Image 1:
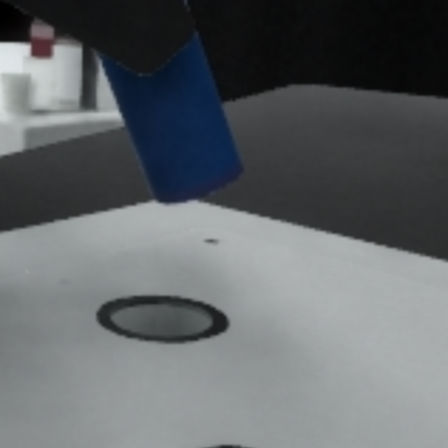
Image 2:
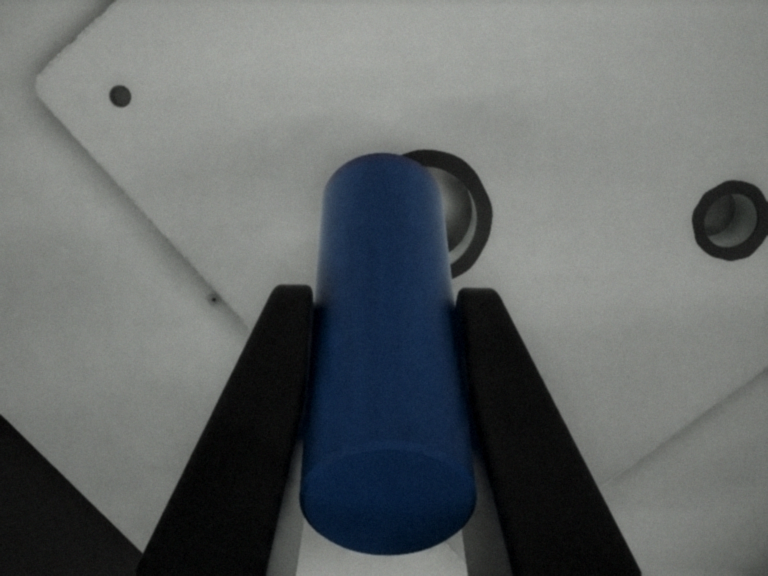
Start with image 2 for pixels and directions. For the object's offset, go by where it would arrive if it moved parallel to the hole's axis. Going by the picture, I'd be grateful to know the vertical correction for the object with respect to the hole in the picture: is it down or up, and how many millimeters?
Down, 6 mm
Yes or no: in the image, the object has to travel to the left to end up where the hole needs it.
No
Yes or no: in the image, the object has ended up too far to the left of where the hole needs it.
Yes
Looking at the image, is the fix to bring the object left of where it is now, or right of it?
The fix is to bring it right.
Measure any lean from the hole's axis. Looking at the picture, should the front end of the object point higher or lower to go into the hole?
lower
